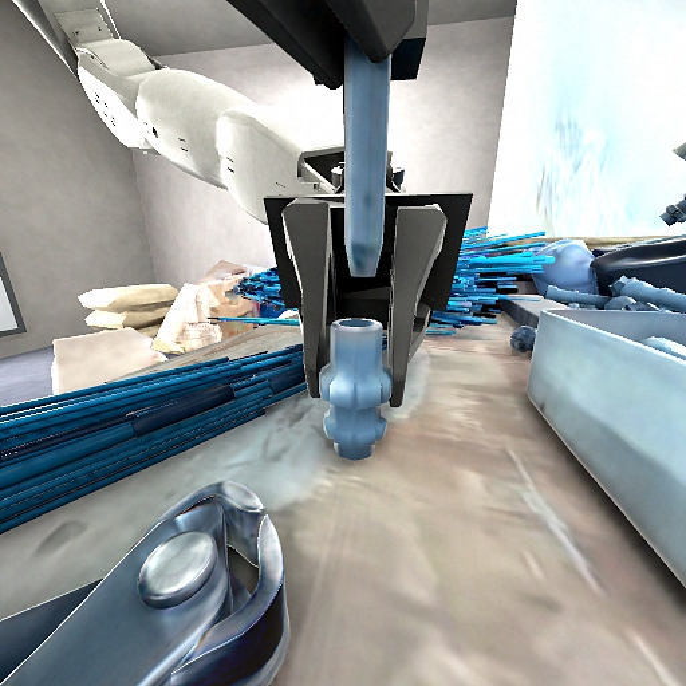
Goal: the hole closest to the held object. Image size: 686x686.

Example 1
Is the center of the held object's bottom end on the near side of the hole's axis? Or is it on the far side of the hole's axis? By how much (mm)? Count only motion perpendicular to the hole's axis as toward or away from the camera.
Far side, 1.6 mm
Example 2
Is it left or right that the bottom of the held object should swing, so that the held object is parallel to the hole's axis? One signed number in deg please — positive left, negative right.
-1
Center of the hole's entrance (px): (356, 323)
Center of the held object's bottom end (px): (363, 276)
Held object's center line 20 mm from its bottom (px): (365, 198)
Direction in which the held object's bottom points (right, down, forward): [-0.01, 0.96, 0.27]
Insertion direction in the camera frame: [0.00, 0.96, 0.28]
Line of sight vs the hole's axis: 78°
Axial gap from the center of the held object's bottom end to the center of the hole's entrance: 13.2 mm
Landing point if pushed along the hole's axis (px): (362, 322)
